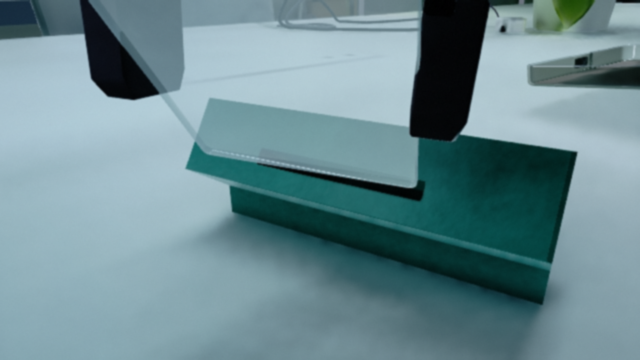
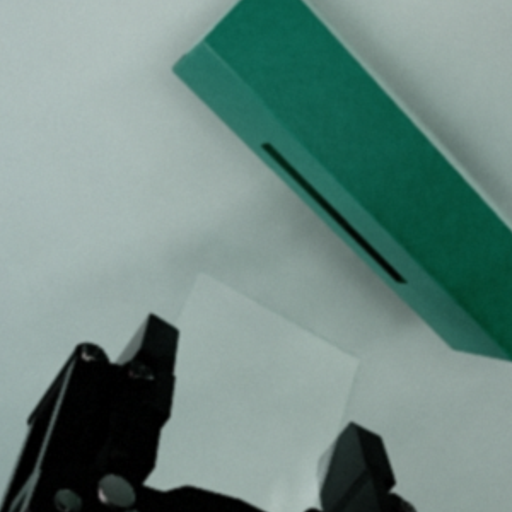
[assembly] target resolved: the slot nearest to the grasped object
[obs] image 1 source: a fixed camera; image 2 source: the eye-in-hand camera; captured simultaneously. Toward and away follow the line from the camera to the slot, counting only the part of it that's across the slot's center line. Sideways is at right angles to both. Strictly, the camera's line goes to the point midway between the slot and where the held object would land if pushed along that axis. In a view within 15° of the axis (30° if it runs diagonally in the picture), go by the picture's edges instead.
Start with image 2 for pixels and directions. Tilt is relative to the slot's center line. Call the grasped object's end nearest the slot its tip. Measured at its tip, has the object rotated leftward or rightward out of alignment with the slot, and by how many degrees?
Leftward, 15°
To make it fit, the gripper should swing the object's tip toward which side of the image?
Right
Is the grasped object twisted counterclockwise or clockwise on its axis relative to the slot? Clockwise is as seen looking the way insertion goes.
Counterclockwise
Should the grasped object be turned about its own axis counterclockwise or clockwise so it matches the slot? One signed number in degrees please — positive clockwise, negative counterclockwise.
7
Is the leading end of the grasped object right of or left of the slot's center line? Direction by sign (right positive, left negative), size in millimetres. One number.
5.0
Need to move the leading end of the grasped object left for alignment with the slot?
Yes
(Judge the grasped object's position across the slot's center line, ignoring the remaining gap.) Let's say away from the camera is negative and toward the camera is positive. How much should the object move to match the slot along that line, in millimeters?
+7.3 mm
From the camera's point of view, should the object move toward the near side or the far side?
Toward the near side.
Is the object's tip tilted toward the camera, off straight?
No.
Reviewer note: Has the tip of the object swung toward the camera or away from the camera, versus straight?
The tip has swung 13° away from the camera.
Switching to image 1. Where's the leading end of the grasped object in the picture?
(304, 167)
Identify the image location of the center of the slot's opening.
(332, 171)
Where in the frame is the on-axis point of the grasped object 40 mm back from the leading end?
(249, 35)
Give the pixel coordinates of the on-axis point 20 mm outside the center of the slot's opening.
(300, 151)
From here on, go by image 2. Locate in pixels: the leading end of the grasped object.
(283, 314)
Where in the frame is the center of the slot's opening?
(336, 216)
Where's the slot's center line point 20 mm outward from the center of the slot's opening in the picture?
(290, 274)
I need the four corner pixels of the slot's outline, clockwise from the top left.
(259, 145), (268, 142), (408, 283), (397, 283)
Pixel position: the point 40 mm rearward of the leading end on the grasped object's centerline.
(226, 463)
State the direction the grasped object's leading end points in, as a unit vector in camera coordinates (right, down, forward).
[0.33, -0.79, 0.51]
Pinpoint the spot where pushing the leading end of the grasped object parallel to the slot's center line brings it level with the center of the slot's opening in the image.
(345, 234)
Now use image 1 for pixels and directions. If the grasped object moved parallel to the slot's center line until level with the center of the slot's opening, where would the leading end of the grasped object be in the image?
(350, 193)
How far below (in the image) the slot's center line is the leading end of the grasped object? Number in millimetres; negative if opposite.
2.8
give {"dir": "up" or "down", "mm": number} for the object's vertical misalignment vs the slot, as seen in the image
{"dir": "down", "mm": 2.8}
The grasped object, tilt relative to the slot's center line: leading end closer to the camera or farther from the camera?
Farther
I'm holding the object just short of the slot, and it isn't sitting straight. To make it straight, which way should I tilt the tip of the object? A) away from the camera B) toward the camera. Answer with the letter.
B
